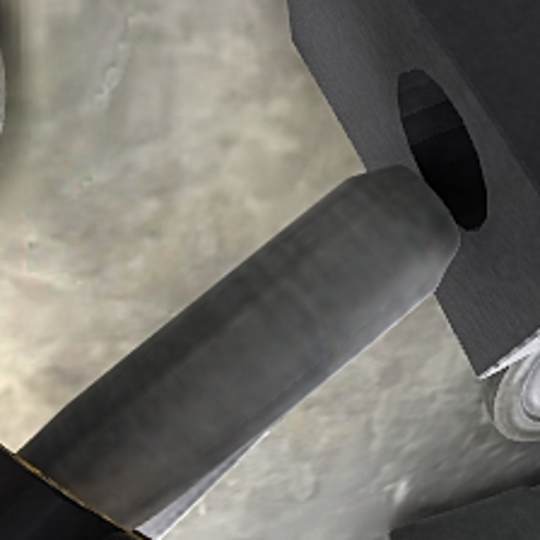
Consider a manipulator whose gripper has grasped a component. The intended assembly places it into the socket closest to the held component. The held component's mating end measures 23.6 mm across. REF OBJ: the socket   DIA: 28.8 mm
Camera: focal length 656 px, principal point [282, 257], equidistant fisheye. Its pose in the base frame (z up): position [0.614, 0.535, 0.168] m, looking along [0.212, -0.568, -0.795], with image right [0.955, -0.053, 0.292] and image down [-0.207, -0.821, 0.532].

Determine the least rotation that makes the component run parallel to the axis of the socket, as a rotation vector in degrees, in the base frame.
[2, -10, -11]
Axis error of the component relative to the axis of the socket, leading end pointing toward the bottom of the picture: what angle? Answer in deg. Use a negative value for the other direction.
-15
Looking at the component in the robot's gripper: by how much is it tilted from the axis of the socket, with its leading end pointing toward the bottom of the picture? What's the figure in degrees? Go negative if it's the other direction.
-15
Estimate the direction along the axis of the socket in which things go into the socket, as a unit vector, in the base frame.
[0.97, 0.25, 0.00]
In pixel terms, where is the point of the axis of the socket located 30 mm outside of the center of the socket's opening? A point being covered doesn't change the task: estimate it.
[271, 222]
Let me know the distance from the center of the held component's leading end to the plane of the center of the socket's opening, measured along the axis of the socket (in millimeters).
5
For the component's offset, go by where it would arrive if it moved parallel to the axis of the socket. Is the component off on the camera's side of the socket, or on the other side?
the other side
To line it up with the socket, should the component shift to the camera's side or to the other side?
the camera's side
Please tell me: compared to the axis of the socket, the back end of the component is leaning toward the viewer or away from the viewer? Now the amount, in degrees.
1 degree toward
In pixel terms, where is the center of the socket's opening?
[439, 150]
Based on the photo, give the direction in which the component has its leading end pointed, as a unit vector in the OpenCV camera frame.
[0.77, -0.63, 0.08]
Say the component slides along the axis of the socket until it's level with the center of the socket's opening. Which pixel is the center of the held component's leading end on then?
[449, 194]
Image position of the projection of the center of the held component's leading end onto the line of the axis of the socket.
[413, 161]
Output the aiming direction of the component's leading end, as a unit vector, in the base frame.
[0.89, 0.43, -0.17]
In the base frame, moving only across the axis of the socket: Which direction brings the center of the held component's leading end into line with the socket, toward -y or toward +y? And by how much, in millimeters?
8 mm +y
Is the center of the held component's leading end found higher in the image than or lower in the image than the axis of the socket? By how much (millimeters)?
7 mm lower
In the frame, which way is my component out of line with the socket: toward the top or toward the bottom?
bottom
